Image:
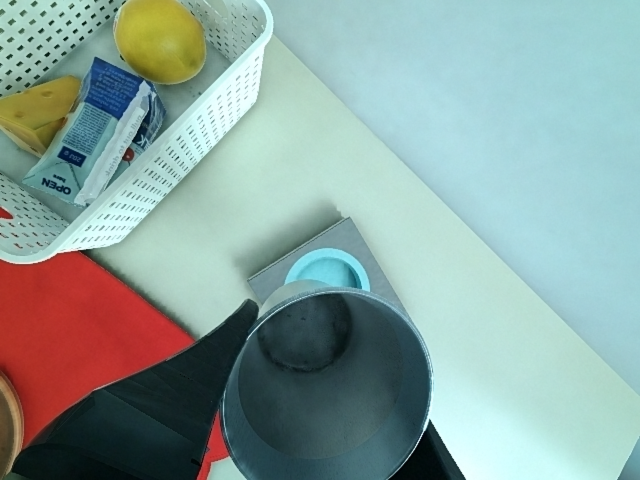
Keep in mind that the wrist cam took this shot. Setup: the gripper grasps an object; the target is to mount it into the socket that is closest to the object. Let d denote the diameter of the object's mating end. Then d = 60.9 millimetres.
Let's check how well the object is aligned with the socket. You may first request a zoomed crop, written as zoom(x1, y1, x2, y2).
zoom(160, 200, 390, 430)
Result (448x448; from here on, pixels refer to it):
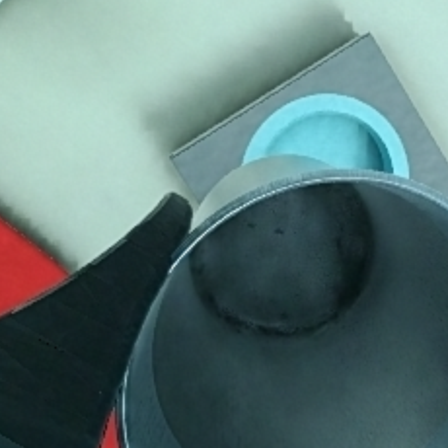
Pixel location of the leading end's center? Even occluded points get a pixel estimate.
(282, 245)
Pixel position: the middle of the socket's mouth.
(327, 180)
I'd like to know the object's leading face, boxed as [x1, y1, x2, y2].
[192, 156, 368, 334]
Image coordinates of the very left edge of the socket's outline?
(256, 183)
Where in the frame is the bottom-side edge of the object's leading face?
(282, 334)
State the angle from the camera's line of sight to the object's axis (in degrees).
20°
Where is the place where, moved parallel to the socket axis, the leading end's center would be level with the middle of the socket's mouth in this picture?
(257, 201)
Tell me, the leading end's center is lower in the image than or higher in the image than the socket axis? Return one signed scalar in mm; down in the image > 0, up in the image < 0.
8
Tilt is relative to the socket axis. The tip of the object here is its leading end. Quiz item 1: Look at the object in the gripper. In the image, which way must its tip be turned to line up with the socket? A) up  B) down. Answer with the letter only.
B
